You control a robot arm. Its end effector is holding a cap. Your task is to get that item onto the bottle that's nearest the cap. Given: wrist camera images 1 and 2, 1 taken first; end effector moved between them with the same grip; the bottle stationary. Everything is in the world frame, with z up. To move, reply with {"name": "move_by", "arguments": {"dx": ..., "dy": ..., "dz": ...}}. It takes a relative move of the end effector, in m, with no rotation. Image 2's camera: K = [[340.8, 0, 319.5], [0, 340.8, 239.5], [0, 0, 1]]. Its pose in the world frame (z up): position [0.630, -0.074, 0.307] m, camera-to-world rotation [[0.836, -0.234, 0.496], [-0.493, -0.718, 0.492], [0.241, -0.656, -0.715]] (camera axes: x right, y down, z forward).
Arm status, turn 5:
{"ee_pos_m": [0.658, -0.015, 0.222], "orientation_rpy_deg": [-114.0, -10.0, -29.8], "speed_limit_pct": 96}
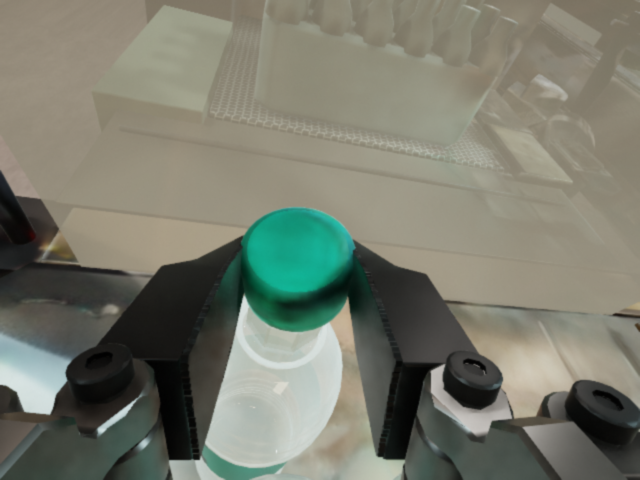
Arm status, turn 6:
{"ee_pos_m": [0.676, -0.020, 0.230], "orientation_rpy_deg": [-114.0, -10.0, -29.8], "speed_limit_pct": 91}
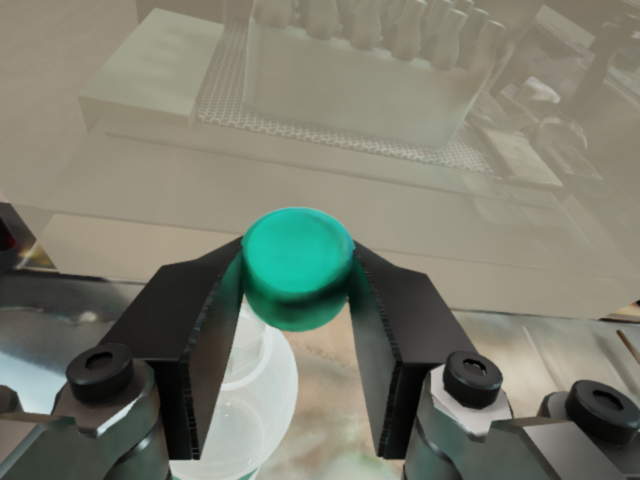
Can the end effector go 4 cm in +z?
{"name": "move_by", "arguments": {"dx": 0.000, "dy": 0.000, "dz": 0.040}}
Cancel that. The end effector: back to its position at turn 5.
{"name": "move_by", "arguments": {"dx": -0.018, "dy": 0.005, "dz": -0.008}}
